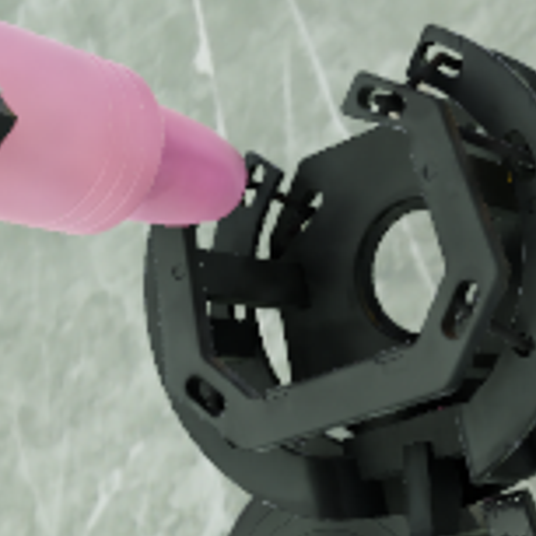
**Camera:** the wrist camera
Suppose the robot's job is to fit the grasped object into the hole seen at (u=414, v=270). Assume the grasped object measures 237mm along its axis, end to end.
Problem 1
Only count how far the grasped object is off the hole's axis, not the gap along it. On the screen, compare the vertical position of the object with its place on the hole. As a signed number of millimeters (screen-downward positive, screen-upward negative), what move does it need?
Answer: +8.5 mm

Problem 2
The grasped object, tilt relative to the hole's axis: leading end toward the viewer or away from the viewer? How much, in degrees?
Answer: 0°

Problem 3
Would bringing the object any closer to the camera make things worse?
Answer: No

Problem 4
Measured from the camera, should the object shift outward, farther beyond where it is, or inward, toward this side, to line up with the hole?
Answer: Inward

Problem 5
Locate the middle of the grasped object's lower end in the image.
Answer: (216, 182)

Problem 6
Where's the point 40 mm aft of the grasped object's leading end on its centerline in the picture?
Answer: (81, 144)

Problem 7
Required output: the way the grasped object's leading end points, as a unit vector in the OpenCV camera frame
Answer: [0.59, 0.23, 0.77]

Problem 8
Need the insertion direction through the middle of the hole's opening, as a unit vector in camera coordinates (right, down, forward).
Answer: [0.59, 0.22, 0.78]

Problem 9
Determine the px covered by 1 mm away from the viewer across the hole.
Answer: 3.9

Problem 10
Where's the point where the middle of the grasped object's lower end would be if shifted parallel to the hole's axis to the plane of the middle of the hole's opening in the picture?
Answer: (356, 218)
